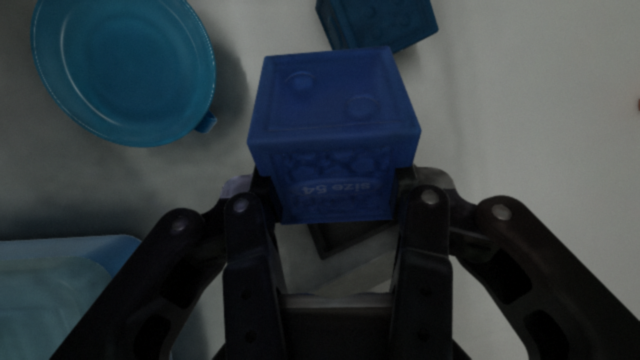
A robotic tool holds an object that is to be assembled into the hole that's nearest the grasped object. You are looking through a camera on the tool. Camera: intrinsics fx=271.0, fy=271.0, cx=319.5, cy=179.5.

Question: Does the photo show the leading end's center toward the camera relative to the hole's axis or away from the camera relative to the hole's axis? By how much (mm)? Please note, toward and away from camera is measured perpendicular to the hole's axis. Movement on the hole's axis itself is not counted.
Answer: Toward, 1.3 mm

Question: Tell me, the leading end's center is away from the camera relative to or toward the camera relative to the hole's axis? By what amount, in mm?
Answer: Toward, 1.3 mm

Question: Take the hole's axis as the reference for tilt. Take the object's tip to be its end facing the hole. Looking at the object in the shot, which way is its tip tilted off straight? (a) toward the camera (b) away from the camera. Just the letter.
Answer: b

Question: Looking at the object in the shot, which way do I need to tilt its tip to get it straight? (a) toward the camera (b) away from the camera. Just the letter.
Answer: a

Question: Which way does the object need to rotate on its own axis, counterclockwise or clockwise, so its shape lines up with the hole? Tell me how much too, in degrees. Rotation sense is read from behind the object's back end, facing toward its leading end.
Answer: Counterclockwise, 19°

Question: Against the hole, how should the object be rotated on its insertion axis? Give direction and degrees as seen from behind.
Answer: Anticlockwise 19°

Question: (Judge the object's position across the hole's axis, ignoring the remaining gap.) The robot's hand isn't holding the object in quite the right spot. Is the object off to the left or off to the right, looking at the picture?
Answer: It's off to the left.

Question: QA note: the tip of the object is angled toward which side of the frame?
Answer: Left

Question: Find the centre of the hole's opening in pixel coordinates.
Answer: (351, 191)

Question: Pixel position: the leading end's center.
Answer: (334, 177)

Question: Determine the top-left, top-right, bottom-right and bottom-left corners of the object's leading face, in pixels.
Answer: (286, 144), (378, 137), (397, 220), (279, 227)

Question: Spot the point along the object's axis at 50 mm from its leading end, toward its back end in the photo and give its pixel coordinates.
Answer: (329, 93)

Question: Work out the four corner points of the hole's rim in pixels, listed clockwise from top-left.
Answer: (295, 181), (371, 142), (422, 205), (324, 254)

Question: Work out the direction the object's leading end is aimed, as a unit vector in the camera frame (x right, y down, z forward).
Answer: [0.08, 0.62, 0.78]

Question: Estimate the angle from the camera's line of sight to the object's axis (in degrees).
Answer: 39°

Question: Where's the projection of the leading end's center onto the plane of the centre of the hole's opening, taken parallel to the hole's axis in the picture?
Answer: (343, 196)
